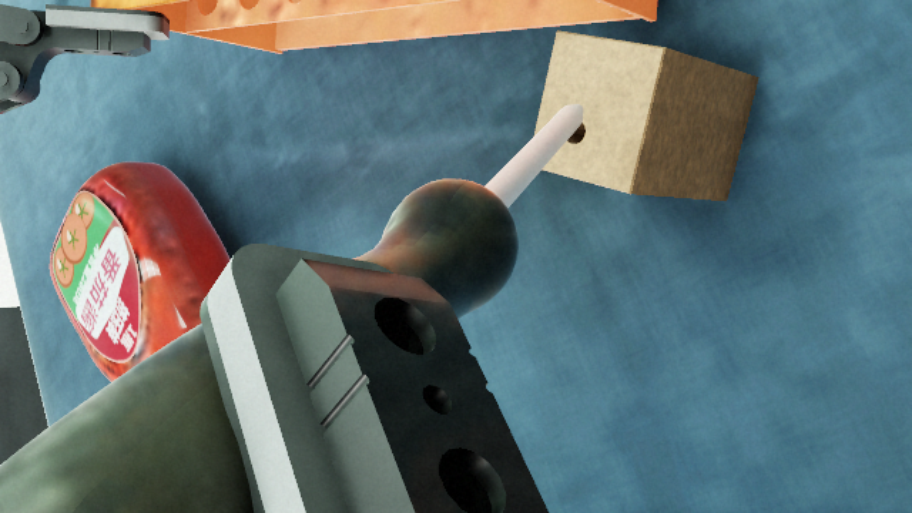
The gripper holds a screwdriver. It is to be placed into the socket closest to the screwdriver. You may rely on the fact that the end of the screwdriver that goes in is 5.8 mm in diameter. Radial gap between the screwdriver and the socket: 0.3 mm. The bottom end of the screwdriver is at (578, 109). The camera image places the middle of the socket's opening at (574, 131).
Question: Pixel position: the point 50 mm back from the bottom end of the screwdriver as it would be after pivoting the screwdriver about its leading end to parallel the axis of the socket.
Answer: (439, 82)
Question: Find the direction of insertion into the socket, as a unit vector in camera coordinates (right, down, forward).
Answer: [0.65, -0.01, 0.76]
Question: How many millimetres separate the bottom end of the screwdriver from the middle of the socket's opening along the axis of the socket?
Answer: 13.3 mm
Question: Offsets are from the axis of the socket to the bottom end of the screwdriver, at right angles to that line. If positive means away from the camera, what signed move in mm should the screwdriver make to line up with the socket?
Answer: +8.6 mm
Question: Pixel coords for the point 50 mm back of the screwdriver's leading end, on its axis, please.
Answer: (517, 174)
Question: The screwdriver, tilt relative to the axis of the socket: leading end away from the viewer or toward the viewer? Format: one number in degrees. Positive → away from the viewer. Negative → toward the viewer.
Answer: 23
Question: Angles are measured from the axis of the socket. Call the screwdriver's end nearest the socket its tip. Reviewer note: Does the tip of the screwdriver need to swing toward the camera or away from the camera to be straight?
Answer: The tip needs to swing 23° toward the camera.
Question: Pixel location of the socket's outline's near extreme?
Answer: (585, 133)
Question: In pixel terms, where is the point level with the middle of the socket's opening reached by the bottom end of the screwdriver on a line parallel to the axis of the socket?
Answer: (607, 114)
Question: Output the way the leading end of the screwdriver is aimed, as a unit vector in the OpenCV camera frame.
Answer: [0.34, -0.38, 0.86]
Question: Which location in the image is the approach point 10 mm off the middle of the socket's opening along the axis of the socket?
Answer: (552, 128)
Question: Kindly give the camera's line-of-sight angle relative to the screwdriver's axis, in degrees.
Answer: 20 deg
